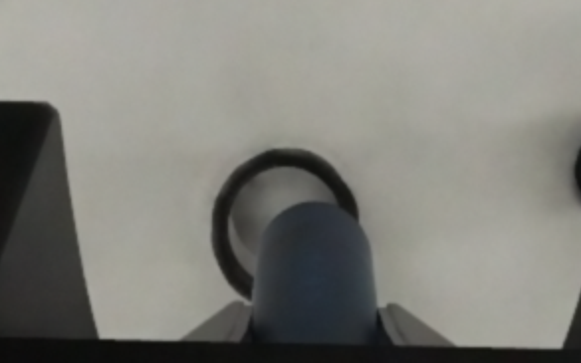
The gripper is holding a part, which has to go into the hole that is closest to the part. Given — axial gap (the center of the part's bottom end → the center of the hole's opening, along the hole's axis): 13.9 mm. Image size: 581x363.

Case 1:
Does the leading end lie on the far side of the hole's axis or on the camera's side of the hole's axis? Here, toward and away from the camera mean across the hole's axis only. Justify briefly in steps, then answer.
Leading end at [314, 261], hole at [285, 227]
Gap along the axis ≈ 13.9 mm
Pushed straight in, it lands at [313, 222]
Its miss has a component of 5.7 px towards the camera
Scale that way ≈ 7.22 px/mm
Offset = 5.7 / 7.22 = 0.8 mm
Answer: Camera's side
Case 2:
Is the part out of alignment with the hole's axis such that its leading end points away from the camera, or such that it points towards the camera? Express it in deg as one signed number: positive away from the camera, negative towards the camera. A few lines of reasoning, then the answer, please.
If it were straight, the part would be seen about 21° from end-on
It's seen about 22° from end-on
Its back end leans 22 - 21 = 1° away from the camera, so its leading end points towards the camera
Answer: -1
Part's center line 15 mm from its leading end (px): [314, 314]
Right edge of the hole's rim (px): [343, 228]
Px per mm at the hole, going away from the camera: 7.2
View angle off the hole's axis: 20 deg
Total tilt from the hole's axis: 1 deg
